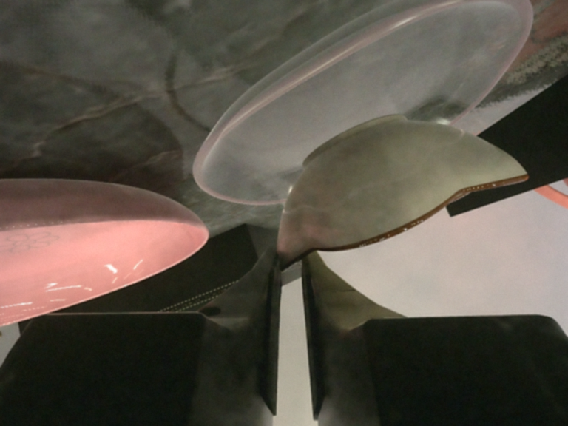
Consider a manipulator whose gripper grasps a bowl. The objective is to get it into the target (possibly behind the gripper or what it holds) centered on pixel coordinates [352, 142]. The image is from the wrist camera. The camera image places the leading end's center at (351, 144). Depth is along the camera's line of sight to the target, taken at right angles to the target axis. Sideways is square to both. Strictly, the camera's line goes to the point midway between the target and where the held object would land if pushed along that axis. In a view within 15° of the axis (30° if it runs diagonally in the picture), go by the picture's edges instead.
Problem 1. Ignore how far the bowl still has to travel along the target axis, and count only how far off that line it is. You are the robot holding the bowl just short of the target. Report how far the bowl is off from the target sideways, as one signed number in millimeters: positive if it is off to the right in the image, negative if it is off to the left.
-0.9 mm
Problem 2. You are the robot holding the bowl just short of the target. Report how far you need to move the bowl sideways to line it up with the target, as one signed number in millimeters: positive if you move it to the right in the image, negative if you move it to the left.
+0.9 mm
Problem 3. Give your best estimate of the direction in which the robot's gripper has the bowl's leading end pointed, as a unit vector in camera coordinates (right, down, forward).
[-0.37, -0.92, 0.13]
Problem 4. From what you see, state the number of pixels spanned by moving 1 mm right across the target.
2.1
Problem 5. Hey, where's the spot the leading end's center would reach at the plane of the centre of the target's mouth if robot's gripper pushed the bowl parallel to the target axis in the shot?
(348, 137)
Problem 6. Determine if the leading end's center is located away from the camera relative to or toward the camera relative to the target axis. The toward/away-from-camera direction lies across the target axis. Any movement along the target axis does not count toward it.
toward
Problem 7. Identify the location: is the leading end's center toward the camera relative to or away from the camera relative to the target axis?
toward
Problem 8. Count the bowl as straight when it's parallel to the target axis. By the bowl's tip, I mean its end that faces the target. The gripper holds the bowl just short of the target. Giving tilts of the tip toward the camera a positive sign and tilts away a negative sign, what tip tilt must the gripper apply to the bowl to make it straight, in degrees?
-3.8°
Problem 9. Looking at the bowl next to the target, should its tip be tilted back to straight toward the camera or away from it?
Its tip should be tilted back away from the camera.
